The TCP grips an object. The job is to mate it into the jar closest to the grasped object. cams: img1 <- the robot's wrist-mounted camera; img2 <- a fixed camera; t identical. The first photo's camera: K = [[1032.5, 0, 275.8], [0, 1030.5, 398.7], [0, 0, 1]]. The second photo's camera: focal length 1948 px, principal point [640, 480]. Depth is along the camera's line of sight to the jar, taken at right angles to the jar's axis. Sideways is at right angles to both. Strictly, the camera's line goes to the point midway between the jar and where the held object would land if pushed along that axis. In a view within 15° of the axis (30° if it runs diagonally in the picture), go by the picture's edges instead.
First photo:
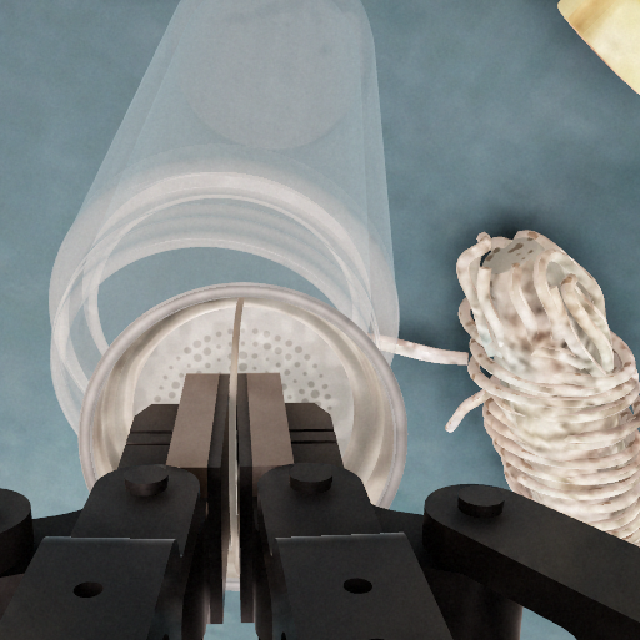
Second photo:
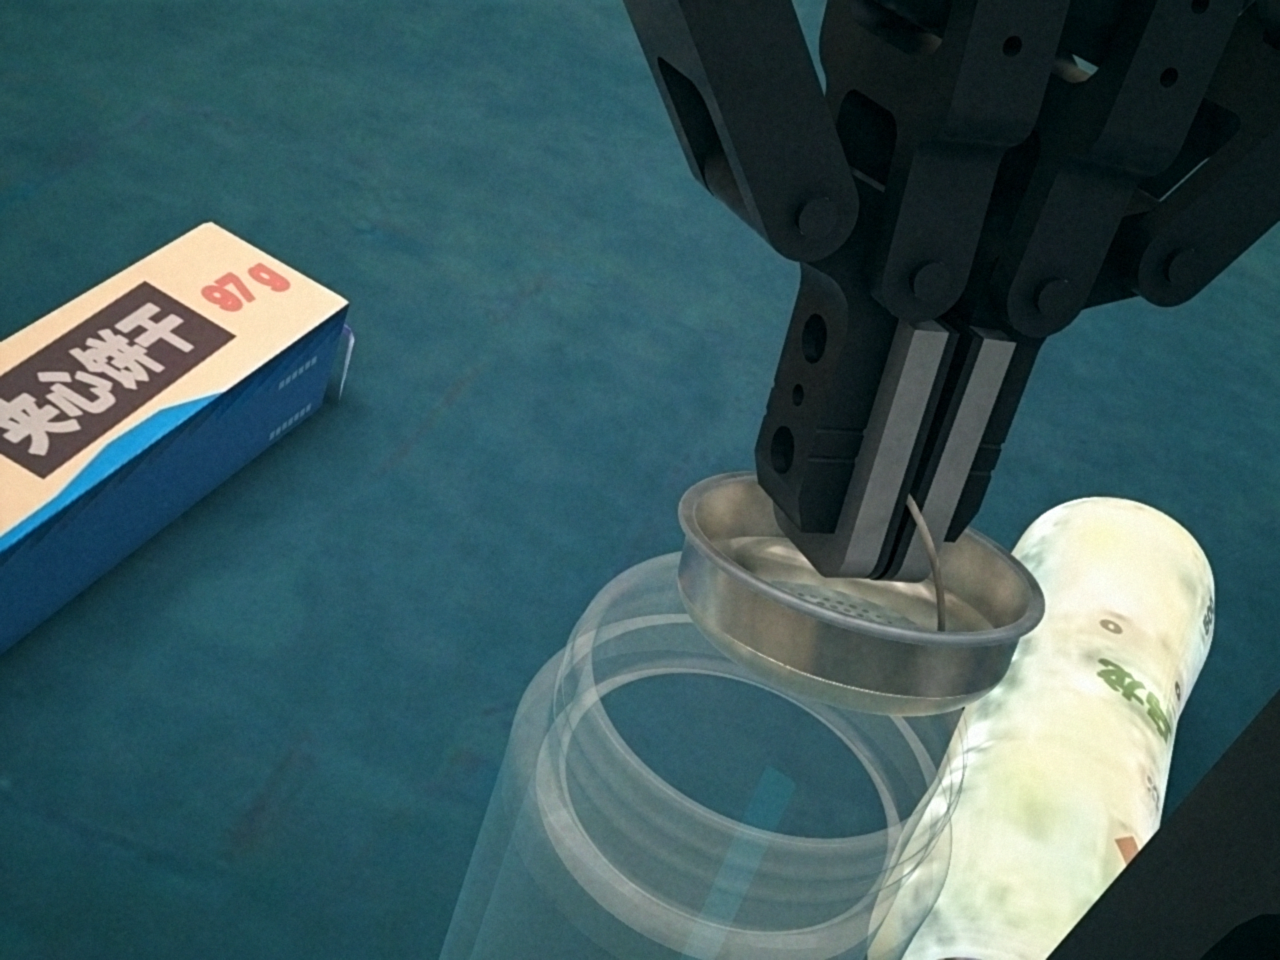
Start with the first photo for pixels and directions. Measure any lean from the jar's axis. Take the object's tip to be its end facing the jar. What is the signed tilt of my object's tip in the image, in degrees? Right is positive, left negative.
-2.1°
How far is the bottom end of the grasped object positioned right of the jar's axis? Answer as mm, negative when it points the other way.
6.1
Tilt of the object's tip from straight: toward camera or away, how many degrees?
Away, 17.7°
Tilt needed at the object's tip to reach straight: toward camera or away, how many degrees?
Toward, 17.7°
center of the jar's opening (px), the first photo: [212, 383]
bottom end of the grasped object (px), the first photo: [243, 414]
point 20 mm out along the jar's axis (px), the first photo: [200, 453]
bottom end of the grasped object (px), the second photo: [833, 645]
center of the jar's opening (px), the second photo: [775, 686]
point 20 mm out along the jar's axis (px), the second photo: [819, 585]
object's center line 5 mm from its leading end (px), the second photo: [842, 613]
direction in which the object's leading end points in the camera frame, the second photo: [-0.23, 0.91, 0.35]
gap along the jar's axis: 8.4 mm
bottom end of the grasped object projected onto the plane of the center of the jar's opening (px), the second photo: [814, 686]
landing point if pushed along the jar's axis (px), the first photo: [247, 386]
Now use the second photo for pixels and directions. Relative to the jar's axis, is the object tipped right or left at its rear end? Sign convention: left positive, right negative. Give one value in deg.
6.7
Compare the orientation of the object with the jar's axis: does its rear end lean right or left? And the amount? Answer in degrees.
left, 6.7°
